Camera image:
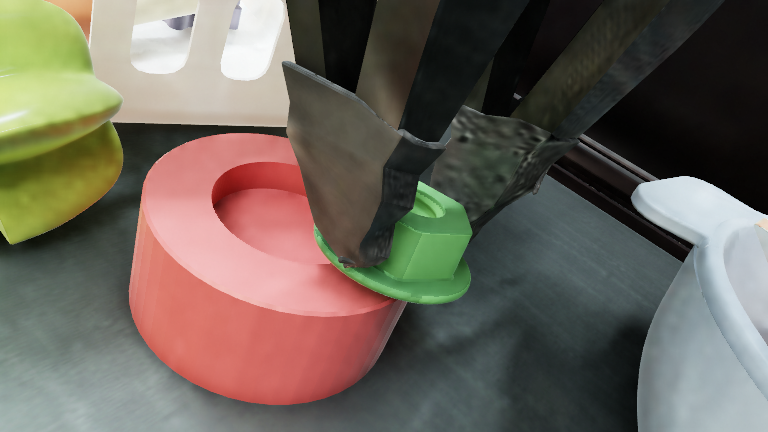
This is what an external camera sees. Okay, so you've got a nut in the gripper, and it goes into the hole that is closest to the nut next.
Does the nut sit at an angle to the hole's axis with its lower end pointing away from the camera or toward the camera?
Toward
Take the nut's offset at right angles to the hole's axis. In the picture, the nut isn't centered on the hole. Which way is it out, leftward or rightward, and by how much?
Rightward, 23 mm
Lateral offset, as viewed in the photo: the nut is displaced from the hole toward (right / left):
Right
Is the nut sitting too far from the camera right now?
No
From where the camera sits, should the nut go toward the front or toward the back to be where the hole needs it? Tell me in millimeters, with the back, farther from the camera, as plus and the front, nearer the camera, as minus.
+7 mm
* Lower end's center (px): (391, 254)
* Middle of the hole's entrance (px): (295, 208)
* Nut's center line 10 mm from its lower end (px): (408, 213)
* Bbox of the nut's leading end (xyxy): [311, 211, 467, 306]
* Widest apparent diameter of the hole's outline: 166 px
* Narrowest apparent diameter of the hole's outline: 94 px
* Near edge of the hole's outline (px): (269, 254)
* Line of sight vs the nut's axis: 63°
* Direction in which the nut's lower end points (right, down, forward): [-0.35, 0.85, 0.40]
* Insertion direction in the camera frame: [-0.34, 0.78, 0.53]
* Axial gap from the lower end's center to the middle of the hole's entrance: 3 mm
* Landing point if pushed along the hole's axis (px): (386, 264)
